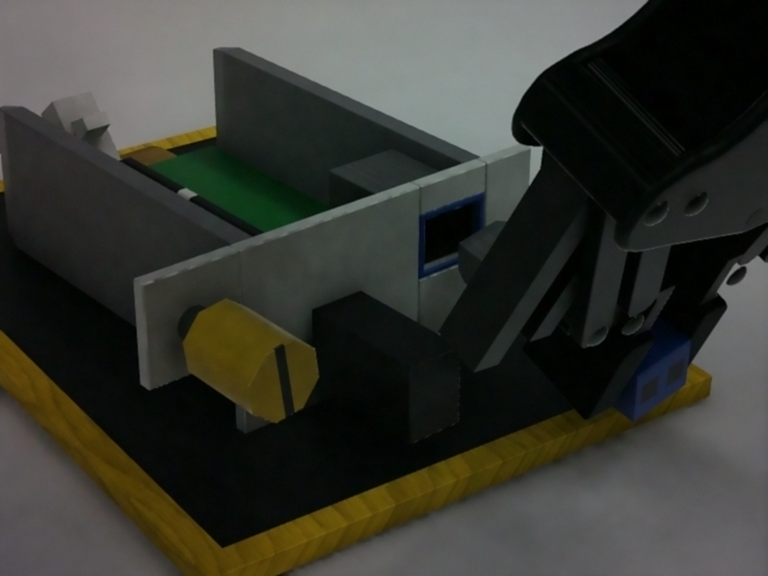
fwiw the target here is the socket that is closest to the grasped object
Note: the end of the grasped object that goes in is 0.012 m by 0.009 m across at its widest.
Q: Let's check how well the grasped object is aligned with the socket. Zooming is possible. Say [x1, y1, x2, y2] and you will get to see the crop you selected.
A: [380, 190, 520, 330]
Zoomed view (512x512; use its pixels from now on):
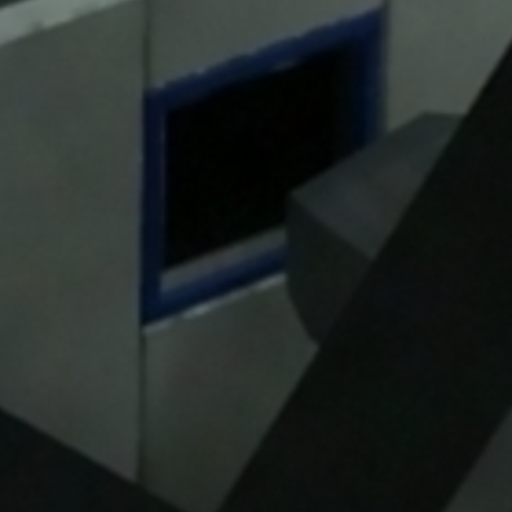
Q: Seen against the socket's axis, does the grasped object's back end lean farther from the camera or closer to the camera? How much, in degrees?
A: 7° farther
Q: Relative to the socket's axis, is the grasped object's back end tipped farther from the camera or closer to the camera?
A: farther
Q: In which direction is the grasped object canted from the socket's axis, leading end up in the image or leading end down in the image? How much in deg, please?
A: 8° up
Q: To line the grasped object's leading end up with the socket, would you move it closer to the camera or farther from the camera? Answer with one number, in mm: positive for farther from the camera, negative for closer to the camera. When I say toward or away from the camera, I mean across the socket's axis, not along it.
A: -3.0
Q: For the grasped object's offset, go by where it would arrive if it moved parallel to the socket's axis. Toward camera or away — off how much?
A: 3.0 mm away from the camera.
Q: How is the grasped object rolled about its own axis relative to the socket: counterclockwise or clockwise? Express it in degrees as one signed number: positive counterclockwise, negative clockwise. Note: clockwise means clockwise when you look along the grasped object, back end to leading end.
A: +12
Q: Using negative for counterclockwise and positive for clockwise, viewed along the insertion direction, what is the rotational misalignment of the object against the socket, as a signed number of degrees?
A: -12°
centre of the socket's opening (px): (264, 167)
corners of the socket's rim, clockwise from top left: (170, 113), (360, 43), (355, 219), (167, 292)
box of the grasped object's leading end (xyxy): [276, 96, 431, 302]
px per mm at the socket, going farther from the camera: 12.4
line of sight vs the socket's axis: 49°
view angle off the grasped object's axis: 57°
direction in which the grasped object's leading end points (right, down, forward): [-0.65, -0.51, 0.57]
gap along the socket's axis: 4.0 mm
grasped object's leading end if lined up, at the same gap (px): (315, 193)
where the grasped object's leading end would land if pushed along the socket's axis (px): (302, 173)
